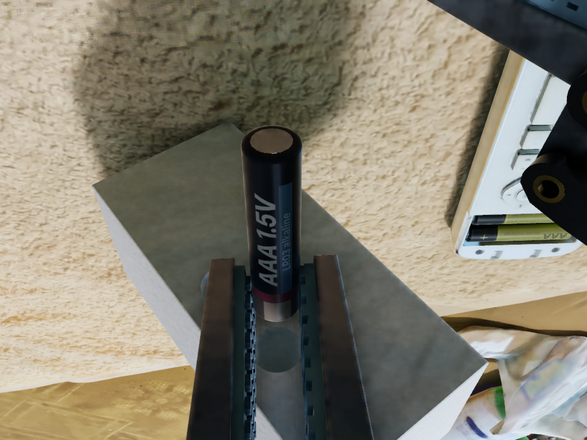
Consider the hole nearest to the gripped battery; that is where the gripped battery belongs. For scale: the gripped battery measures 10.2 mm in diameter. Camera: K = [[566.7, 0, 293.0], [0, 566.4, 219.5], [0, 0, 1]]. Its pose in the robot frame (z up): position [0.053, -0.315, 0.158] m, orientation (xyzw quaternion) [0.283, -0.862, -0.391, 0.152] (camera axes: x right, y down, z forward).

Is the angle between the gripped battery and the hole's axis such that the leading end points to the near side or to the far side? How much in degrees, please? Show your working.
Leading end at (276, 307)
30 mm back along its center line: (273, 205)
If it were straight, that would be at (272, 218)
The difference has a component of 13.7 px to the far side
At about 4.13 px/mm, that's 13.7 / 4.13 = 3.3 mm
Its back end leans asin(3.3 / 30) = 6° that way, so its leading end points to the near side
Final answer: near side, 6°
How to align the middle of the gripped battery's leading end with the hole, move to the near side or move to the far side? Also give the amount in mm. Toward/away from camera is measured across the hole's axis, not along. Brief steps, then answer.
Leading end at (276, 307), hole at (277, 349)
Gap along the axis ≈ 19.3 mm
Pushed straight in, it lands at (277, 348)
Its miss has a component of 0.1 px to the far side
Scale that way ≈ 3.69 px/mm
Offset = 0.1 / 3.69 = 0.0 mm
Final answer: 0.0 mm
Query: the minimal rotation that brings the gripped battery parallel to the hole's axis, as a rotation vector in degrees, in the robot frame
[-5, -4, 0]
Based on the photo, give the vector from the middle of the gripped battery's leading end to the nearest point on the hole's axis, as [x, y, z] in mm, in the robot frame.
[0.1, 0.1, 0.0]
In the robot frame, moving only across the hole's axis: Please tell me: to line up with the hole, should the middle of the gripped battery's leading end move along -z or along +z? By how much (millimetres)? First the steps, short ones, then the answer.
Move right ≈ -0.2 mm, along [-0.80, -0.61, -0.01]
Move to the far side ≈ 0.0 mm, along [0.01, 0.01, -1.00]
z: -0.2 × -0.01 + 0.0 × -1.0 = 0.0 mm
Final answer: 0.0 mm
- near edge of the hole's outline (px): (278, 372)
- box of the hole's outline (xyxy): [252, 326, 302, 372]
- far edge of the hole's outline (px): (276, 326)
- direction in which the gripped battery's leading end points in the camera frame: [0.00, 0.73, 0.68]
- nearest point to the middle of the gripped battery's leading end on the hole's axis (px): (275, 307)
